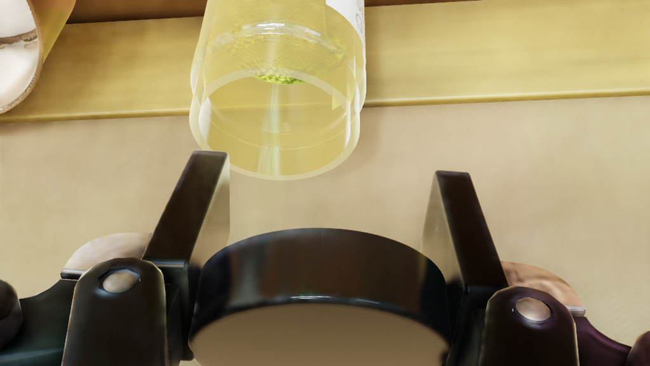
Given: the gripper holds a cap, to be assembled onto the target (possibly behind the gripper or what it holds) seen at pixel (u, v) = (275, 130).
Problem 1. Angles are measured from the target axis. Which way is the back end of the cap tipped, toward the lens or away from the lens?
Toward the lens

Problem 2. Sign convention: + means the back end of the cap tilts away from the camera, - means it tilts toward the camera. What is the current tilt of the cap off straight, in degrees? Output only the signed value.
-2

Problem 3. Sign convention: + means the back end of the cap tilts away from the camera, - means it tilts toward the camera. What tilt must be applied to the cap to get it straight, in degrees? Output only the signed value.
+2

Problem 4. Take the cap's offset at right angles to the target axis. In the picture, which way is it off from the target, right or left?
right

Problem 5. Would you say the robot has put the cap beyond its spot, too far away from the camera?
No
